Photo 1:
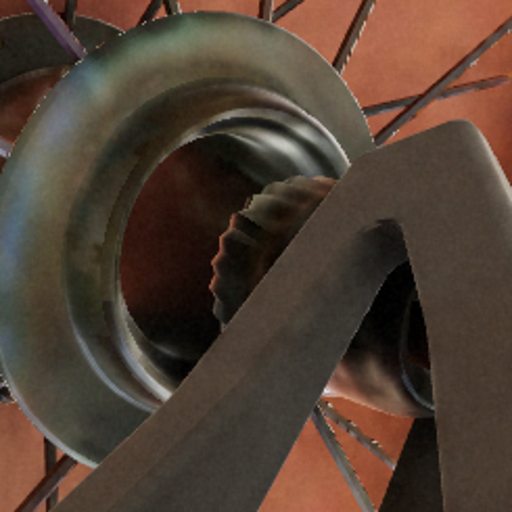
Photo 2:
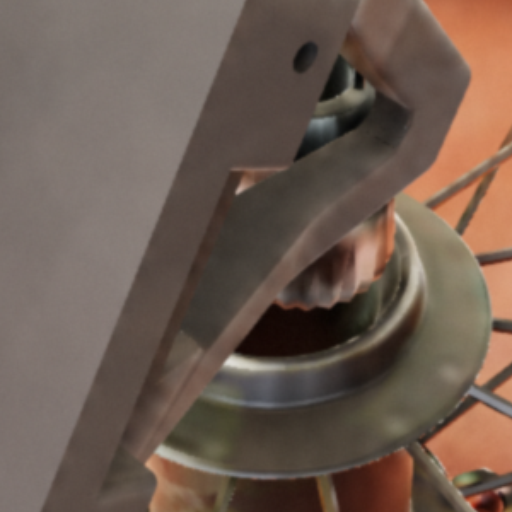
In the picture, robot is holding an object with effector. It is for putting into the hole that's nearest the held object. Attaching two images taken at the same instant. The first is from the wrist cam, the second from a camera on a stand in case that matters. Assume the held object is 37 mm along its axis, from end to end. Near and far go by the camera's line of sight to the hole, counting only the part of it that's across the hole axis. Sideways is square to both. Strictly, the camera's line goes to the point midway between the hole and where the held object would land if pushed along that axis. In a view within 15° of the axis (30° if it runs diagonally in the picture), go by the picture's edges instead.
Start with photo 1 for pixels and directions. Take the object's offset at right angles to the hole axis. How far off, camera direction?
4.0 mm too far from the camera.
